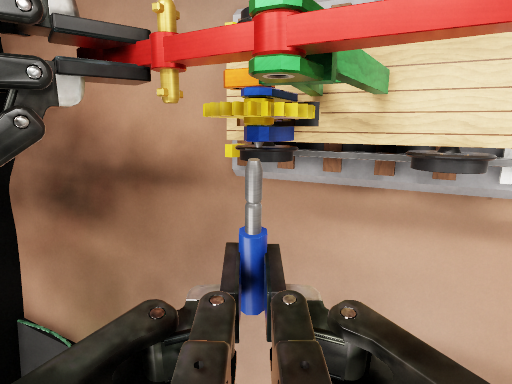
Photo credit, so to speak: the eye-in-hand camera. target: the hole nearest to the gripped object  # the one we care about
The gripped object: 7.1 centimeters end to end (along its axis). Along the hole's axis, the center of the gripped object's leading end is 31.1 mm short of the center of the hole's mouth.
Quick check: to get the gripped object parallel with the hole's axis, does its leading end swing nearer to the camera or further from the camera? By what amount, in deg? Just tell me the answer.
Further, 11 degrees
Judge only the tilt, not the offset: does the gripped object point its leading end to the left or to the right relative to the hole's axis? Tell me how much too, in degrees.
Right, 1 degree
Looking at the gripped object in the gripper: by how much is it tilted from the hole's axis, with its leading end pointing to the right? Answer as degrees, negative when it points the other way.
1
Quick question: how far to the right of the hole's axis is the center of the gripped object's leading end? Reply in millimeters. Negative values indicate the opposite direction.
-8.8
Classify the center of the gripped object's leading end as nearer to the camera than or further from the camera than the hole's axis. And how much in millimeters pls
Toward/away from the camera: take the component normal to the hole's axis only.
Can't tell exactly from this view: somewhere between 9.0 mm nearer and 2.0 mm further. A closer look or another angle would help.
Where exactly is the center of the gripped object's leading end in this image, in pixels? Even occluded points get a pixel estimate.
x=254, y=159
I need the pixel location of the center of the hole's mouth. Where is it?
x=278, y=76
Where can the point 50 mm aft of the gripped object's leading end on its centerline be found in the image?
x=252, y=267
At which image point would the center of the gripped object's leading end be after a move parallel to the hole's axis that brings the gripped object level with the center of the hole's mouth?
x=254, y=75
